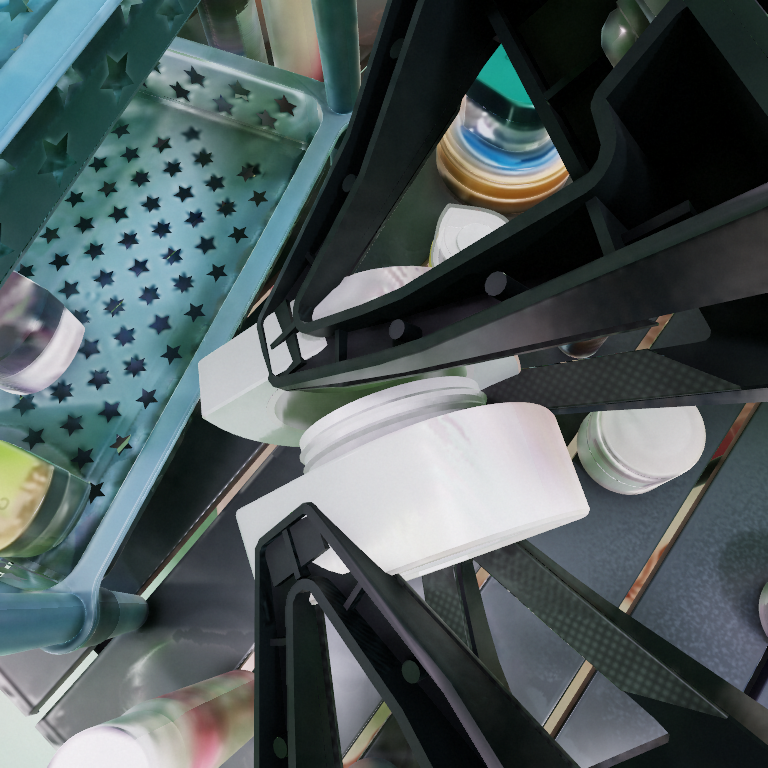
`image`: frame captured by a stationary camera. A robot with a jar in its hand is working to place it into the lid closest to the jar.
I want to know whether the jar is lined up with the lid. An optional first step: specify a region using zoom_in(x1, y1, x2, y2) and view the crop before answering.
zoom_in(210, 210, 620, 620)
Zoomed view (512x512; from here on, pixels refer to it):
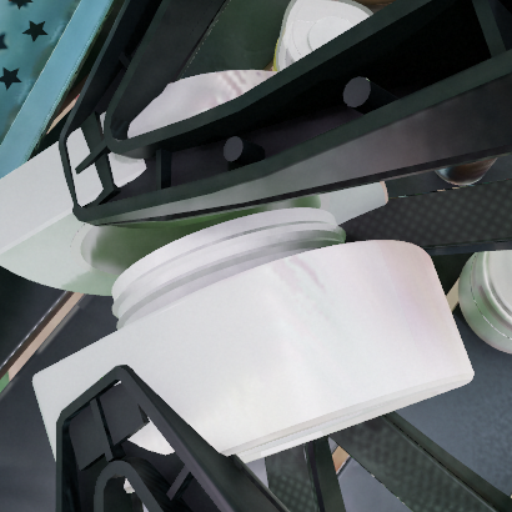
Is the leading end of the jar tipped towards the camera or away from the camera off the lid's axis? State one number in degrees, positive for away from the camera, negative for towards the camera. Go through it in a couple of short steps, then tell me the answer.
Leading end at [225, 260]
20 mm back along its center line: [268, 386]
If it were straight, that would be at [254, 389]
The difference has a component of 1.2 px away from the camera
At about 1.15 px/mm, that's 1.2 / 1.15 = 1.0 mm
Its rear end leans asin(1.0 / 20) = 3° that way, so its leading end points towards the camera
=> -3
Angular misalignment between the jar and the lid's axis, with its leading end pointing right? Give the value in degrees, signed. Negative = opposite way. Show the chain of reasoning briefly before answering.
Leading end at [225, 260]
20 mm back along its center line: [268, 386]
If it were straight, that would be at [254, 389]
The difference has a component of 13.6 px right
At about 6.95 px/mm, that's 13.6 / 6.95 = 2.0 mm
Its rear end leans asin(2.0 / 20) = 6° that way, so its leading end points left
=> -6
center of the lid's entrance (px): [202, 233]
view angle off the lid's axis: 69 deg
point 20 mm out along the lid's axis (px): [230, 357]
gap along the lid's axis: 5.3 mm
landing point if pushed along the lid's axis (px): [217, 228]
